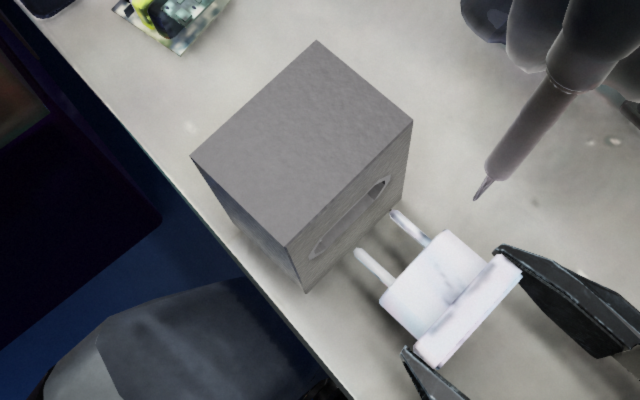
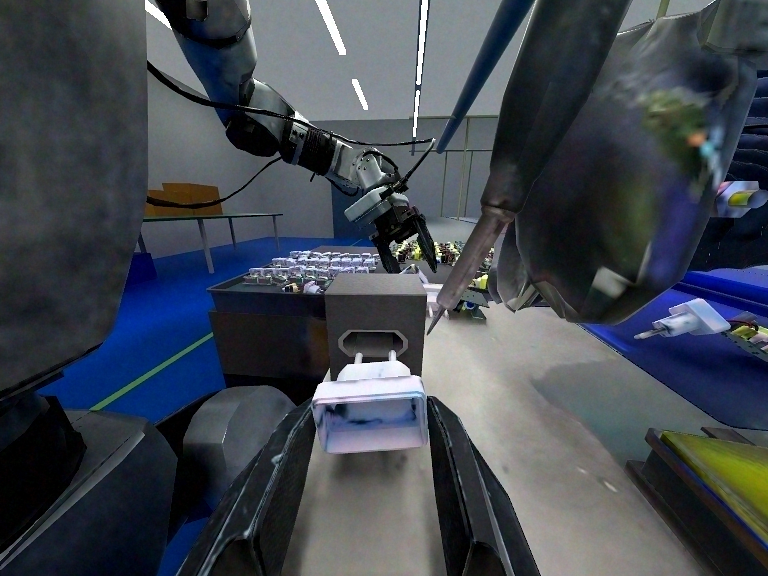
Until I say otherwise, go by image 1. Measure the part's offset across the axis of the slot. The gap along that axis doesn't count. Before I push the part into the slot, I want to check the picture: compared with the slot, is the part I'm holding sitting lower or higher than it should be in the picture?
higher

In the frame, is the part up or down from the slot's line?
It's up from the line in the frame.
